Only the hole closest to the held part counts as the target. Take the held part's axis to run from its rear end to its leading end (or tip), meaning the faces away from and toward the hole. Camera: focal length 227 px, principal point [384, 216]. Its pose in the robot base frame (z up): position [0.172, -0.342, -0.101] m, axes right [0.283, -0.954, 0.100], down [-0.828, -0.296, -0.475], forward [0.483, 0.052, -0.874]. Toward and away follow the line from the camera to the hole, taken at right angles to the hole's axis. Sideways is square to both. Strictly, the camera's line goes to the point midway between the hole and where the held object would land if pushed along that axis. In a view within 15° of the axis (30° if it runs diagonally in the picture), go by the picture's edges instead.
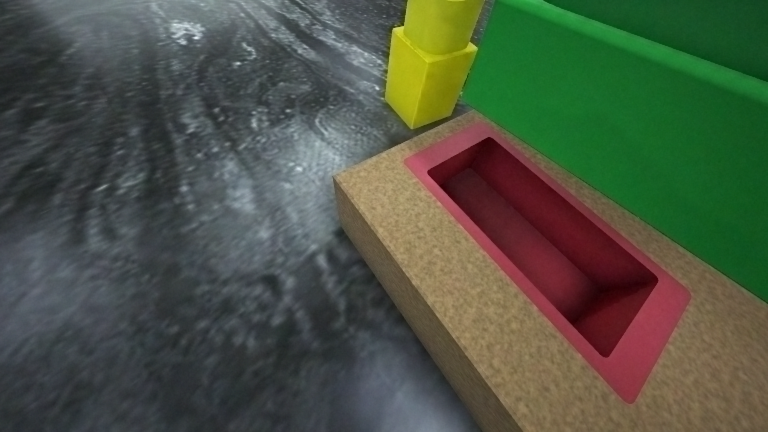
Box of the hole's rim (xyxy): [425, 135, 660, 360]
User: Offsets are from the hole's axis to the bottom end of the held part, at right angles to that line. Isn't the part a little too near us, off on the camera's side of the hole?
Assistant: No
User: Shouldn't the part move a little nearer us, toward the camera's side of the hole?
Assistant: Yes
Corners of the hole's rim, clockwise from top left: [425, 171], [490, 135], [660, 278], [606, 360]
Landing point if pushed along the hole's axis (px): [533, 217]
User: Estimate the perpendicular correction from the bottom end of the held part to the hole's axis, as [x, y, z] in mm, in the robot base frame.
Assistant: [-1.5, -0.2, 0.0]
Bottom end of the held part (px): [626, 152]
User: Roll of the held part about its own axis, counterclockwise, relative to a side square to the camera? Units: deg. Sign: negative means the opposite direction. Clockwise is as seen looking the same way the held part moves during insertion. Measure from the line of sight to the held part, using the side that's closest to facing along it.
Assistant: 2
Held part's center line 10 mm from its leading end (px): [684, 105]
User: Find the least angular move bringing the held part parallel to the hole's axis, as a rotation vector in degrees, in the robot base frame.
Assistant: [4, -3, 0]
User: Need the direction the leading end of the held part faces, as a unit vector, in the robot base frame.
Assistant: [-0.05, -0.06, -1.00]
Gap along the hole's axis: 28 mm
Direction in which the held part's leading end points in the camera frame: [-0.05, 0.54, 0.84]
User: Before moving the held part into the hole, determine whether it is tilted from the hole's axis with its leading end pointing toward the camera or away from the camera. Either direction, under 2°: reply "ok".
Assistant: ok
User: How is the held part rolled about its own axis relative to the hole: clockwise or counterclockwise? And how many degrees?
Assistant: 1° counterclockwise
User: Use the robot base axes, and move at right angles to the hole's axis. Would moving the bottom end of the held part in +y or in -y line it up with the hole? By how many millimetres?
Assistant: 0 mm
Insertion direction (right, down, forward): [-0.10, 0.48, 0.87]
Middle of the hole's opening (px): [534, 221]
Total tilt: 5°
